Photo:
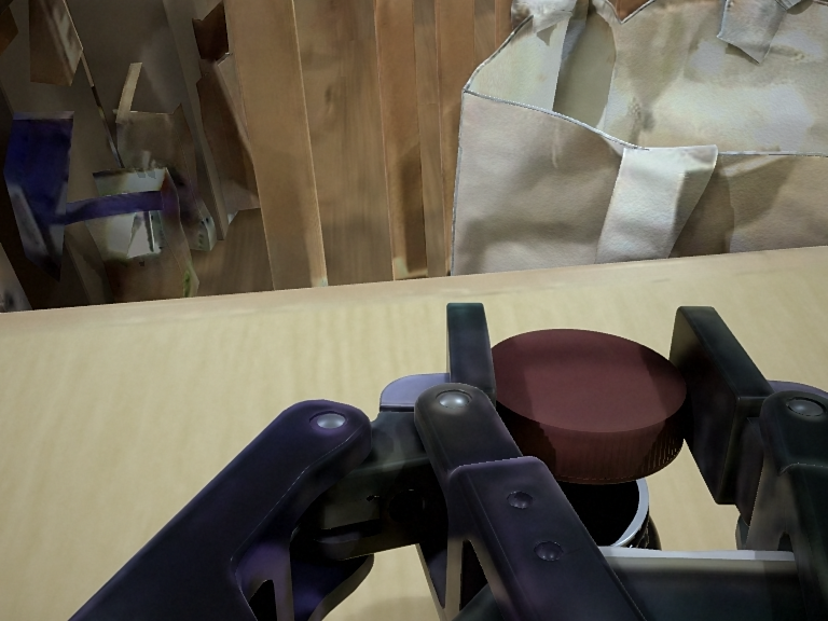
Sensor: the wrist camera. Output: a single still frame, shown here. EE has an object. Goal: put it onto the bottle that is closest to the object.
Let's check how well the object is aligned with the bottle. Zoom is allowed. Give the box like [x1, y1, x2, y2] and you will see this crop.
[410, 210, 760, 560]
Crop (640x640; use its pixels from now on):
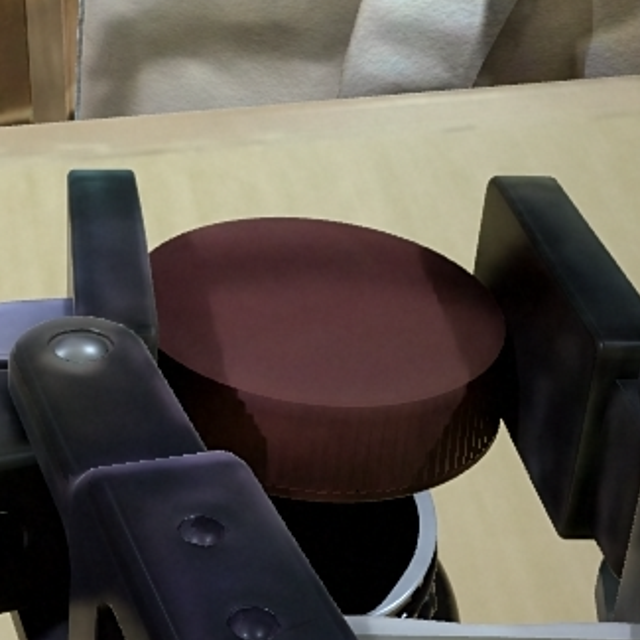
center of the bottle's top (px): (290, 506)
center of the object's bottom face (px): (303, 385)
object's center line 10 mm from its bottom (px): (312, 306)
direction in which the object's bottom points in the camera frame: [-0.01, 0.90, 0.43]
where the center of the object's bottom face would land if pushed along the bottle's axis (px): (286, 524)

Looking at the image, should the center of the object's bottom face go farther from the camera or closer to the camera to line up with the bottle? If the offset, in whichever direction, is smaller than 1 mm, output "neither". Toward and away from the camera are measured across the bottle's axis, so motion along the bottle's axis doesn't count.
farther

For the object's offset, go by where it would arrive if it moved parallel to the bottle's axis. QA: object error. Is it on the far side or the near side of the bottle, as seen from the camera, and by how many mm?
Near side, 2.9 mm

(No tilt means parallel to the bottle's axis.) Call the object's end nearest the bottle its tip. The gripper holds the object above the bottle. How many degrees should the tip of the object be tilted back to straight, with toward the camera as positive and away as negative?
-16.0°

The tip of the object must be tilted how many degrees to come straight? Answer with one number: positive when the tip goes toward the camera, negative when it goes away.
-16.0°
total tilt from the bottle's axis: 16.0°
